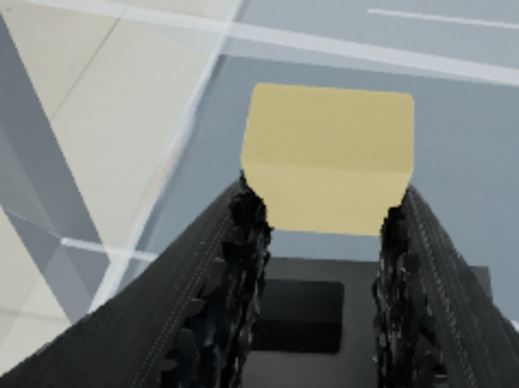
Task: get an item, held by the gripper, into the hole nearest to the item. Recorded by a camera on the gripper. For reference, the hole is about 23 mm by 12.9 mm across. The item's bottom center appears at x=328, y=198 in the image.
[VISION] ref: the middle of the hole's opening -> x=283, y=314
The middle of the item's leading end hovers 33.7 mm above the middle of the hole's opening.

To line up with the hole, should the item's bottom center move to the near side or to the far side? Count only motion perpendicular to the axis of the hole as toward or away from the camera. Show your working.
Bottom at x=328, y=198, hole at x=283, y=314
Gap along the axis ≈ 33.7 mm
Pushed straight in, it lands at x=328, y=291
Its miss has a component of 16.3 px to the far side
Scale that way ≈ 5.4 px/mm
Offset = 16.3 / 5.4 = 3.0 mm
So: Near side

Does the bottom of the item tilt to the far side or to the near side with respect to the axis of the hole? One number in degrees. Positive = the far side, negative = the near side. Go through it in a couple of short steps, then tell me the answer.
Bottom at x=328, y=198
30 mm back along its center line: x=329, y=131
If it were straight, that would be at x=328, y=77
The difference has a component of 48.7 px to the near side
At about 6.1 px/mm, that's 48.7 / 6.1 = 8.0 mm
Its top leans asin(8.0 / 30) = 15° that way, so its bottom points to the far side
So: 15

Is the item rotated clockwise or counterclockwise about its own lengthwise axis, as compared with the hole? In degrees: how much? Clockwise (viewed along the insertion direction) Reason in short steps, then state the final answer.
Across its bottom, its midline runs from x=264, y=194 to x=391, y=202
Matched to the hole, that would run from x=264, y=194 to x=391, y=202
So it's rolled about 0°
So: 0°

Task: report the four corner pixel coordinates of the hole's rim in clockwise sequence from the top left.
x=230, y=277, x=344, y=282, x=340, y=354, x=215, y=349

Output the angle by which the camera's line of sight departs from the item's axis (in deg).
15
